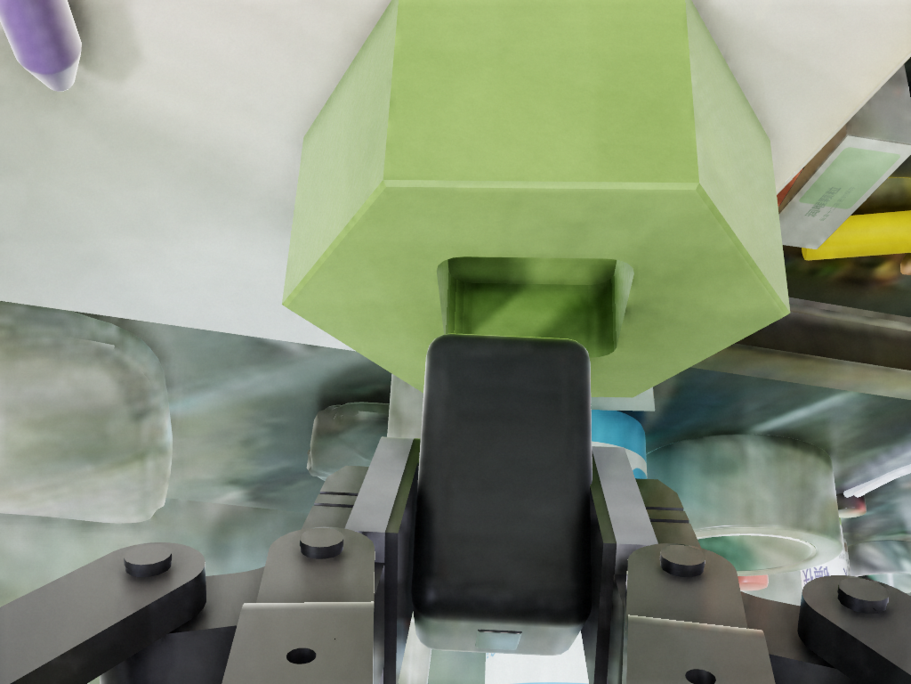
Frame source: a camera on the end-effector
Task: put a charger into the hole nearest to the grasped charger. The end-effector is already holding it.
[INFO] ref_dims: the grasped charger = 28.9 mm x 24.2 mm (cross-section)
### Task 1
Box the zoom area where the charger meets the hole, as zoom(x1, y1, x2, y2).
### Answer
zoom(200, 124, 760, 684)
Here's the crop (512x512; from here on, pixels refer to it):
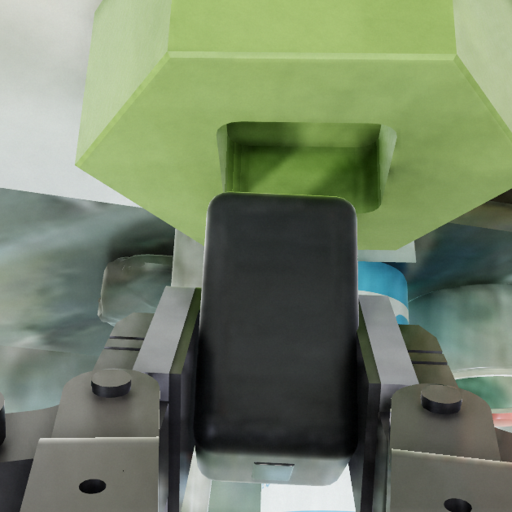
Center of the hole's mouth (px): (304, 171)
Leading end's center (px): (278, 225)
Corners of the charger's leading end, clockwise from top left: (212, 184), (354, 191), (335, 259), (213, 253)
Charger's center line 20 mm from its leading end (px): (275, 335)
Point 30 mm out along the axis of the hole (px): (302, 334)
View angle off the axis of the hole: 62.5°
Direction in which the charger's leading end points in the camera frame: [0.05, -0.89, 0.46]
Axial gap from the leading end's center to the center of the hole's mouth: 10.5 mm
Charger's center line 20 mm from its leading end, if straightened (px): (276, 336)
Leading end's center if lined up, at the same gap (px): (303, 225)
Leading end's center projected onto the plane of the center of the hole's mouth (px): (279, 171)
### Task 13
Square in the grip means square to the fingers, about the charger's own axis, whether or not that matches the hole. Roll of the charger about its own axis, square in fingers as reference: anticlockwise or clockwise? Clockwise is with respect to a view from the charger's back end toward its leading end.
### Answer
Clockwise
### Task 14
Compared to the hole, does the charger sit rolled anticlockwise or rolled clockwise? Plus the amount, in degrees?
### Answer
2.9° clockwise
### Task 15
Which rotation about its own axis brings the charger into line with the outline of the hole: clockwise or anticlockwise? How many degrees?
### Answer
2.9° anticlockwise
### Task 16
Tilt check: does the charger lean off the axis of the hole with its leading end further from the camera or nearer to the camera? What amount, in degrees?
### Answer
1.4° further
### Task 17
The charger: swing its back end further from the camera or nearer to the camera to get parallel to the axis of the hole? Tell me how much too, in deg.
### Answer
1.4° further
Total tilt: 1.4°
